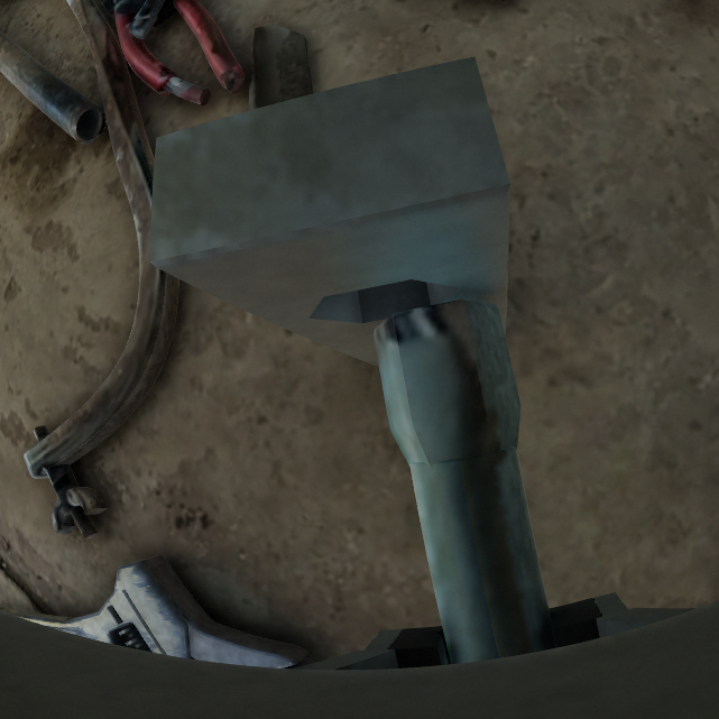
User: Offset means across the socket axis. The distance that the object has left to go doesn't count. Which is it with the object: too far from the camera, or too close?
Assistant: Too far from the camera, 10.5 mm.
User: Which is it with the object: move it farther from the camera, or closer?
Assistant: Move it closer to the camera, 10.5 mm.
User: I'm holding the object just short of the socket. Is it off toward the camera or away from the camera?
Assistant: It's off away from the camera.
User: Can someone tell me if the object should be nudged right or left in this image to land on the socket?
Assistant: It should be nudged left.
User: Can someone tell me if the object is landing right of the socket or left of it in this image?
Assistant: It's landing right of it.
